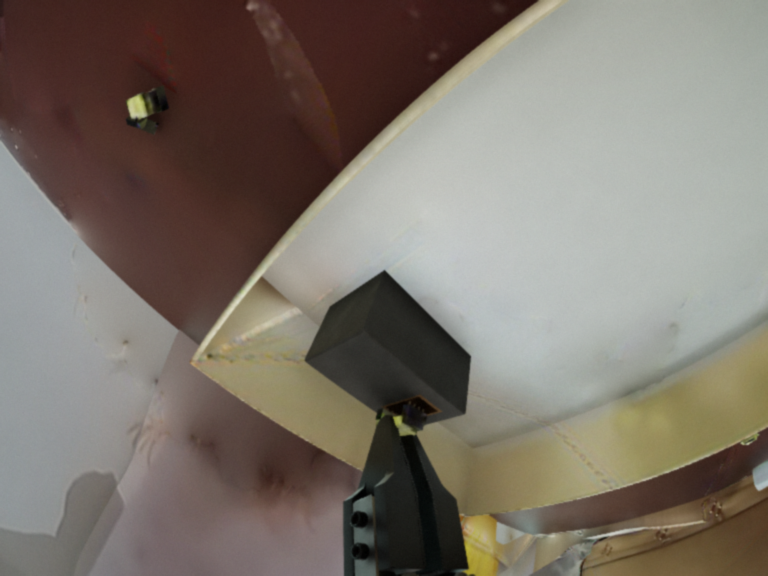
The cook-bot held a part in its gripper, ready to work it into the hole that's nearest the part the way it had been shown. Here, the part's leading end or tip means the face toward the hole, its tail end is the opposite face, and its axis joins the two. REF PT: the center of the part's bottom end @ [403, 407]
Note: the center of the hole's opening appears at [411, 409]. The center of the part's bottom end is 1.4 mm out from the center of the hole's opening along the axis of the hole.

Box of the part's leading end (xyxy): [382, 401, 424, 413]
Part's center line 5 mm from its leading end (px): [400, 419]
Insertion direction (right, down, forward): [0.22, -0.64, 0.73]
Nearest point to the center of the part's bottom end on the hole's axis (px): [410, 412]
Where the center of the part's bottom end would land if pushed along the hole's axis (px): [403, 404]
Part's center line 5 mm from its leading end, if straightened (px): [400, 419]

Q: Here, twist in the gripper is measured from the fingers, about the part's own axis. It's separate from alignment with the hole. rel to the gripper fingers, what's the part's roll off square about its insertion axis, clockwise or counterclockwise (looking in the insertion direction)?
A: clockwise

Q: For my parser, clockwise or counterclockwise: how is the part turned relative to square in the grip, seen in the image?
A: clockwise

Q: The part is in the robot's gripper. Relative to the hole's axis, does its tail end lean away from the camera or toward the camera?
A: Away

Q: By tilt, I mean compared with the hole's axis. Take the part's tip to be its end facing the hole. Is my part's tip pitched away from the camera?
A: No.

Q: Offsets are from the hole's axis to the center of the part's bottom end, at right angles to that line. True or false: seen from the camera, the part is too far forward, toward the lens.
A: True

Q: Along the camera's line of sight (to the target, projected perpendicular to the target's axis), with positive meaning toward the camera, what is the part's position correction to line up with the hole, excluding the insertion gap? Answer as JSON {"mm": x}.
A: {"mm": -2}

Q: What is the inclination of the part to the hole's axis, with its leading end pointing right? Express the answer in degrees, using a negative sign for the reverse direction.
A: -1
